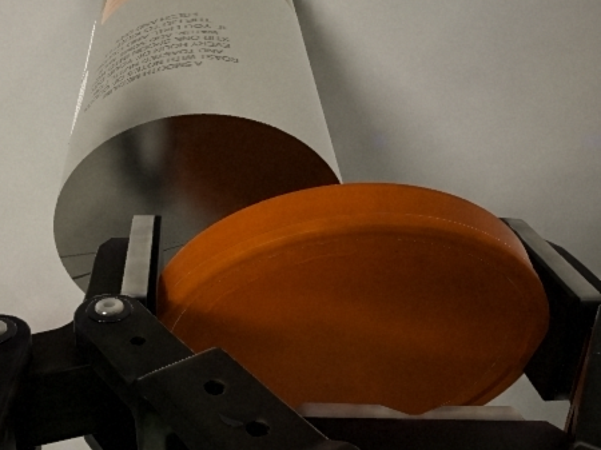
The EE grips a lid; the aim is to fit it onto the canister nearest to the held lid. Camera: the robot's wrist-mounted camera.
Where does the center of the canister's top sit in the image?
[201, 239]
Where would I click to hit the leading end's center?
[333, 318]
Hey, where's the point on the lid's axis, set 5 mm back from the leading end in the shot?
[337, 338]
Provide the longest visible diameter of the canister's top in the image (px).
298
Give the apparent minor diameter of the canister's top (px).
220
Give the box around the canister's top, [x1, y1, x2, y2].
[52, 113, 350, 334]
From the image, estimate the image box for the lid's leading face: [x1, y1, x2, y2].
[148, 182, 531, 411]
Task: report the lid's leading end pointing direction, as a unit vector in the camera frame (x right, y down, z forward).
[0.00, -0.72, 0.70]
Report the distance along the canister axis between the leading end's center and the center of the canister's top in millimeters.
31.8 mm
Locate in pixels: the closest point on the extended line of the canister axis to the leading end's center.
[203, 340]
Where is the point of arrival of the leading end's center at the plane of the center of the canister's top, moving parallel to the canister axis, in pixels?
[312, 217]
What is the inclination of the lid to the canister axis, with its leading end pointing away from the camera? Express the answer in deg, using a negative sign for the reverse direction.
-5
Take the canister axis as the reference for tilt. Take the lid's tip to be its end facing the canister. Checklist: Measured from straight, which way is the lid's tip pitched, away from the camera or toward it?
The tip is pitched 5° toward the camera.
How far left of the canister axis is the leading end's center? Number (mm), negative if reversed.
-27.2
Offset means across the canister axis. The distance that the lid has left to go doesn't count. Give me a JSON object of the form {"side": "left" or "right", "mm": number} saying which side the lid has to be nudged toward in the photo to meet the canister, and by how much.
{"side": "left", "mm": 27.2}
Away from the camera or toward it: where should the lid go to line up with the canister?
Away from it
